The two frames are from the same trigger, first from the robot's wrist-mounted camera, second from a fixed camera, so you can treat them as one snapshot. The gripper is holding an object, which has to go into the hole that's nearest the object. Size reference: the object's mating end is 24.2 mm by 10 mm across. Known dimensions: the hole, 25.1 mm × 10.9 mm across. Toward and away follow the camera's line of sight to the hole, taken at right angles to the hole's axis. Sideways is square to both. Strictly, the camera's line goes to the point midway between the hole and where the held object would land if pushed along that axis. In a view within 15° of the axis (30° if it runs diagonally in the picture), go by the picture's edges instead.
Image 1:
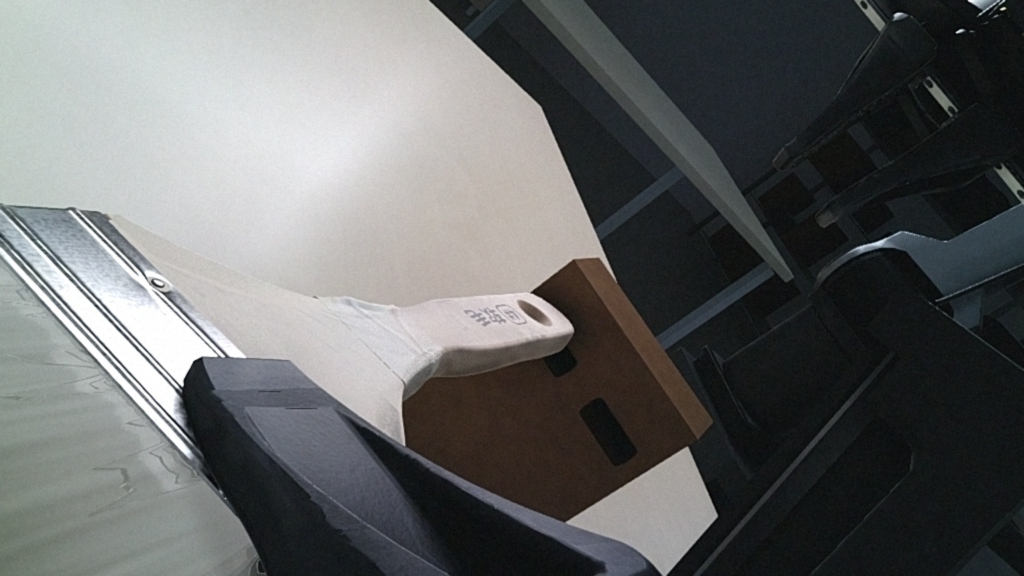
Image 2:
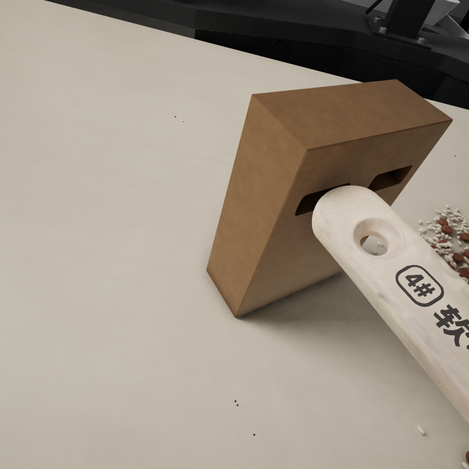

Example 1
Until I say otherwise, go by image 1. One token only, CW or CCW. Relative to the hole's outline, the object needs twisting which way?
CW
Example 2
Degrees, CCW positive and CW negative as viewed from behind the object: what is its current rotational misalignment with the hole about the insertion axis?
17.3°
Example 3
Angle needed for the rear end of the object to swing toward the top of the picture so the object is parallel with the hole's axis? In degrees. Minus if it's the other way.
-1.1
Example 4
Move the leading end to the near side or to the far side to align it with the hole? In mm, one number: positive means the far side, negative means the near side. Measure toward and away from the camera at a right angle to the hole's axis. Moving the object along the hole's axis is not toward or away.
5.5
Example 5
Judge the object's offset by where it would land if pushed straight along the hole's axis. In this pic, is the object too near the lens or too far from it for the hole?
Too near
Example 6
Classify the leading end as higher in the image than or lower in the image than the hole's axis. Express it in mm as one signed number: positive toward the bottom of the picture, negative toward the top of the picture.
-8.2
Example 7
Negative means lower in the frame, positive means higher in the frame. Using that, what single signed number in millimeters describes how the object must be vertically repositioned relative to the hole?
-8.2 mm
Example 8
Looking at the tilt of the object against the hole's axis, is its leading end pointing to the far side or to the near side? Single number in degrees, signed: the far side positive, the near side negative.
0.3
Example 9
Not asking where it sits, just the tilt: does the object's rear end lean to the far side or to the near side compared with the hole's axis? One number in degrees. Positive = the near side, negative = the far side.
0.3
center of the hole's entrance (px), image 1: (549, 344)
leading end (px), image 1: (551, 320)
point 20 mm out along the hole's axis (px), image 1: (528, 350)
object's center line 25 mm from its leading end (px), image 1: (524, 325)
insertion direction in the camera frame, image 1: [0.40, -0.05, 0.92]
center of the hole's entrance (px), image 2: (323, 199)
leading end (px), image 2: (328, 196)
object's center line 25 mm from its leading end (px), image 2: (377, 249)
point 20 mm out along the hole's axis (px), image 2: (358, 237)
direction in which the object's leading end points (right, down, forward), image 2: [-0.49, -0.71, 0.51]
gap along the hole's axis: 5.2 mm
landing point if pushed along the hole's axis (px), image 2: (319, 187)
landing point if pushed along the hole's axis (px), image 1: (556, 319)
